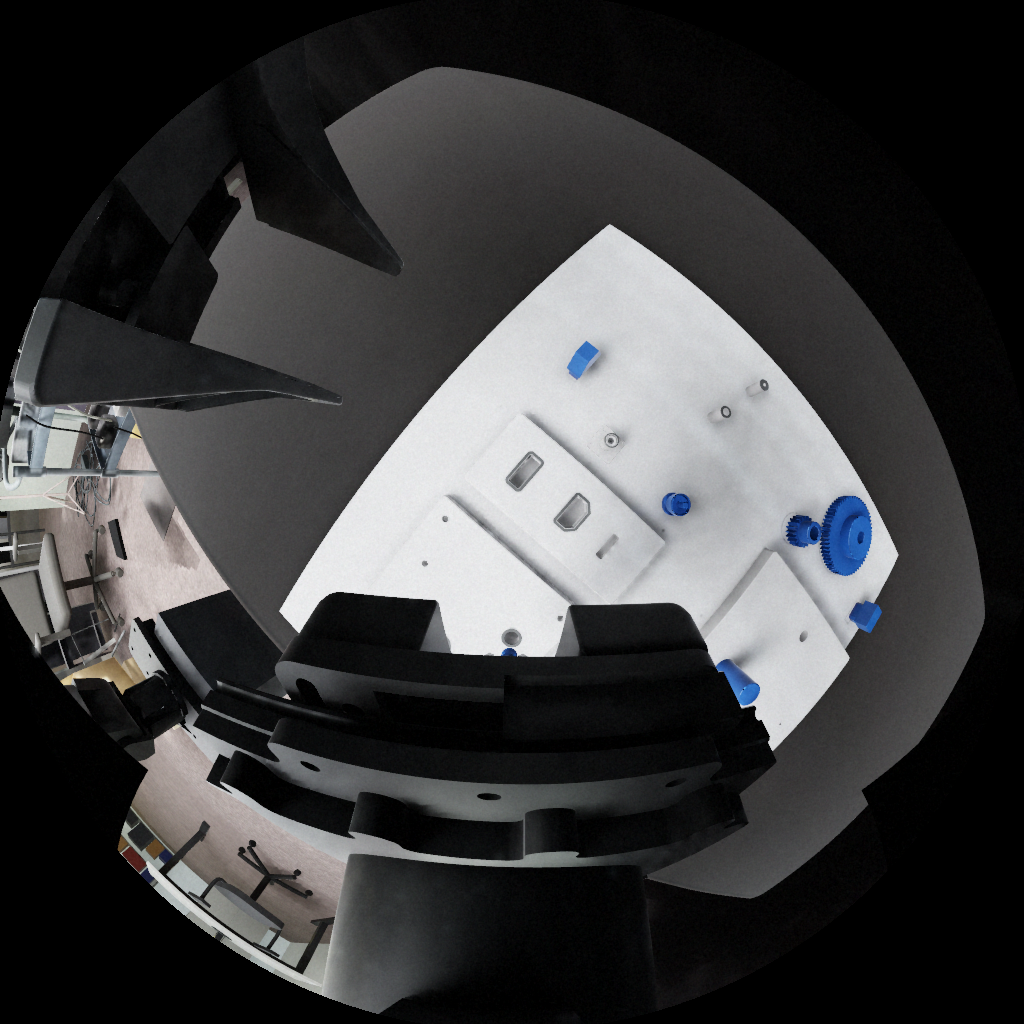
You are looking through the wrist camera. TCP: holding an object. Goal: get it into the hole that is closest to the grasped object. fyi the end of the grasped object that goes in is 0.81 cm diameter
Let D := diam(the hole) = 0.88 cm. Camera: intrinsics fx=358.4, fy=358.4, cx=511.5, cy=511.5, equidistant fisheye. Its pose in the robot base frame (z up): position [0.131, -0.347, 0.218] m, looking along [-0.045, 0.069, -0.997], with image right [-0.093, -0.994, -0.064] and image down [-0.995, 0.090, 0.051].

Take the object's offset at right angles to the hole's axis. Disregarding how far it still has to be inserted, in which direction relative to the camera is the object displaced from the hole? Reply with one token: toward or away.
toward

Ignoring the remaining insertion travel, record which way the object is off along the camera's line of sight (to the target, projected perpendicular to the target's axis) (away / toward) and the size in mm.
Toward, 5.1 mm

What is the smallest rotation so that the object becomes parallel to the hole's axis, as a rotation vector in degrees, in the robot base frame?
[-1, -8, 0]

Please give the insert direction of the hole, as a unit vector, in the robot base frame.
[0.00, 0.00, -1.00]

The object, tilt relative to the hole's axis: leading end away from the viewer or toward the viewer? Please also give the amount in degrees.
Unclear from this view: probably between 21 degrees toward and 24 degrees away. A closer look or another angle would help.

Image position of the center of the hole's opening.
[511, 638]

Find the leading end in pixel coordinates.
[509, 654]

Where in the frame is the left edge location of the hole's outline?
[504, 637]

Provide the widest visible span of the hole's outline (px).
15 px

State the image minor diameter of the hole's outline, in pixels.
13 px

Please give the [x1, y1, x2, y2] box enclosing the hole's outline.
[504, 631, 518, 644]

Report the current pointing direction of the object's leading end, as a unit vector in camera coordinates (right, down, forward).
[0.06, 0.09, 0.99]

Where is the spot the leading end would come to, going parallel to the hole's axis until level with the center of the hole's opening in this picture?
[513, 630]

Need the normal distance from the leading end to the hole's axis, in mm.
5.1 mm
